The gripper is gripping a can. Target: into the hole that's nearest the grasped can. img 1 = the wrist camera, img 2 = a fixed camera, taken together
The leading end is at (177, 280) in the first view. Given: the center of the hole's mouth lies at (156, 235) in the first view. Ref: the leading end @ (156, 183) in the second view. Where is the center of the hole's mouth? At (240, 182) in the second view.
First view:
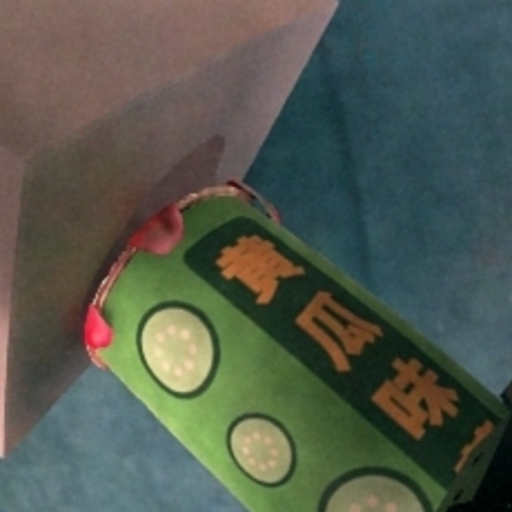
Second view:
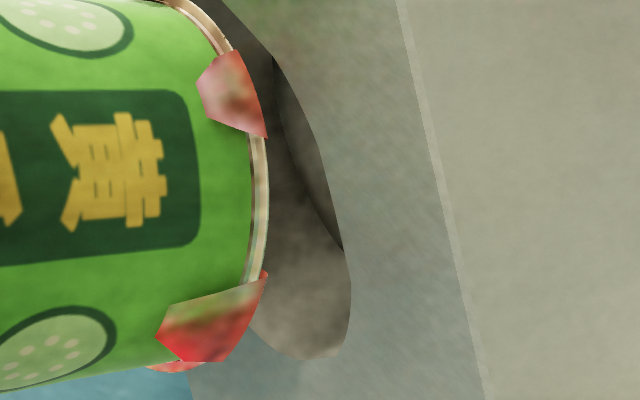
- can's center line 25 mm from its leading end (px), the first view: (237, 332)
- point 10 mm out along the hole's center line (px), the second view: (190, 200)
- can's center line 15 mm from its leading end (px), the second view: (82, 188)
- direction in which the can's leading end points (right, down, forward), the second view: [0.75, -0.07, 0.66]
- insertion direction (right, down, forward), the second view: [0.84, -0.33, 0.43]
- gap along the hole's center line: 0.013 m
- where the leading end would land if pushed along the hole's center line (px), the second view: (219, 160)
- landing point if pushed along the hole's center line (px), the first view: (143, 255)

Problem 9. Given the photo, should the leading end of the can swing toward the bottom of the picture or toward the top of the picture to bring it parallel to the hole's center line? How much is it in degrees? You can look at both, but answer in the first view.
4 degrees down

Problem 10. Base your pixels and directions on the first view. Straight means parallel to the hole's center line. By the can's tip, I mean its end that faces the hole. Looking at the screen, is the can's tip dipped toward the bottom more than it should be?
No

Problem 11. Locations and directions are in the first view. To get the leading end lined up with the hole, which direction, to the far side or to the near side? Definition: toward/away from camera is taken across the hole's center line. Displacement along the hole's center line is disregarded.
near side

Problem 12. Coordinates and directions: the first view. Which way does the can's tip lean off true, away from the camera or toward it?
Away

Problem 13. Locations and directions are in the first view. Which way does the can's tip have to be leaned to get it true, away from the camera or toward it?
Toward

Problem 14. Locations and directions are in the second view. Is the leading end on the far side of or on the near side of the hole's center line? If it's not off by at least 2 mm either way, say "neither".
far side

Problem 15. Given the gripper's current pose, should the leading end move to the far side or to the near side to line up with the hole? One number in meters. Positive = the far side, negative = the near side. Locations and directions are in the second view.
-0.006
